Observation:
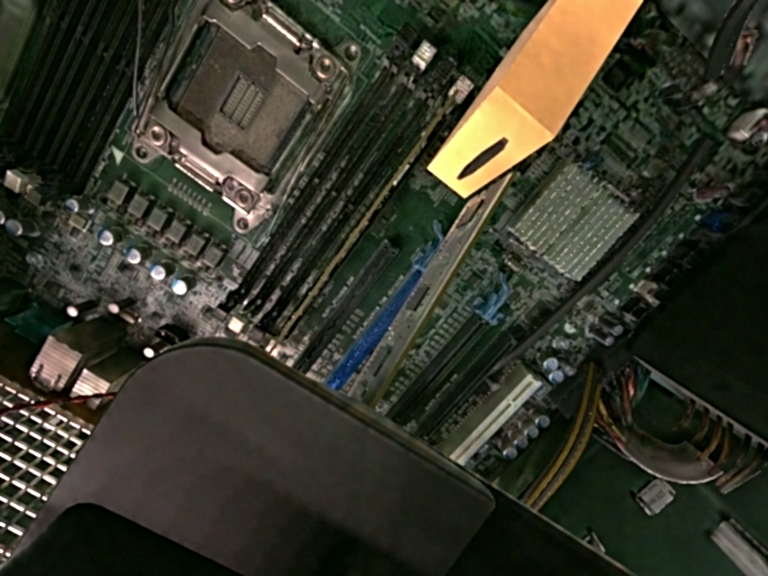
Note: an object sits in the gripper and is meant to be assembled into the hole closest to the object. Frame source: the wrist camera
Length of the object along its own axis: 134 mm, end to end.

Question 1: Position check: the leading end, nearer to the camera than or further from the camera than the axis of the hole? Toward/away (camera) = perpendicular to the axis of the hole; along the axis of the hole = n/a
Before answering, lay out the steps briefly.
Leading end at (490, 188), hole at (478, 162)
Gap along the axis ≈ 4.8 mm
Pushed straight in, it lands at (496, 178)
Its miss has a component of 3.9 px further from the camera
Scale that way ≈ 1.69 px/mm
Offset = 3.9 / 1.69 = 2.3 mm
=> further
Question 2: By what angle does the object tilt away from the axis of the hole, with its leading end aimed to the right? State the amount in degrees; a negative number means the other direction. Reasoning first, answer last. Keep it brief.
Leading end at (490, 188)
50 mm back along its center line: (417, 306)
If it were straight, that would be at (413, 304)
The difference has a component of 4.3 px to the right
At about 3.0 px/mm, that's 4.3 / 3.0 = 1.4 mm
Its rear end leans asin(1.4 / 50) = 2° that way, so its leading end points to the left
=> -2
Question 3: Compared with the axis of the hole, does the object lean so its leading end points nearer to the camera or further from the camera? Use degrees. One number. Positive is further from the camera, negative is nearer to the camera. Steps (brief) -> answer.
Leading end at (490, 188)
50 mm back along its center line: (417, 306)
If it were straight, that would be at (413, 304)
The difference has a component of 0.1 px nearer to the camera
At about 0.46 px/mm, that's 0.1 / 0.46 = 0.2 mm
Its rear end leans asin(0.2 / 50) = 0° that way
=> 0
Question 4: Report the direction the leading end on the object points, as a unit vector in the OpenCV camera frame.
[0.53, -0.83, 0.15]
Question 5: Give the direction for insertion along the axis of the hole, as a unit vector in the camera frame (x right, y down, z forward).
[0.56, -0.82, 0.14]
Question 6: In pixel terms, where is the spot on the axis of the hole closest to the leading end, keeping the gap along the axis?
(471, 172)
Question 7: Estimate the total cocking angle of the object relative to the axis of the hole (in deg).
2
